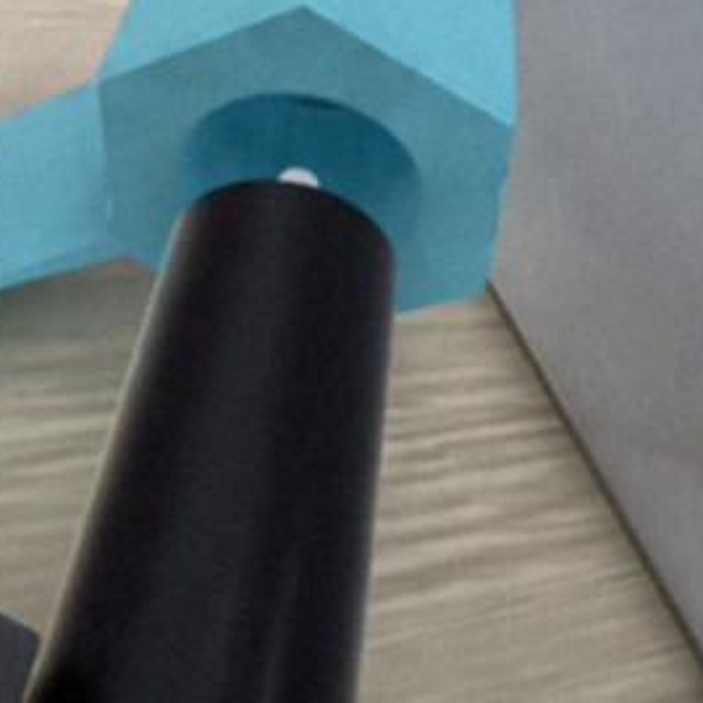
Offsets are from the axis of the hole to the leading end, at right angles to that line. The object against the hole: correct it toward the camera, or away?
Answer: away
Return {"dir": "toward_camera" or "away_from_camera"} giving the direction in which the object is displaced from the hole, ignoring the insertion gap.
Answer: {"dir": "toward_camera"}
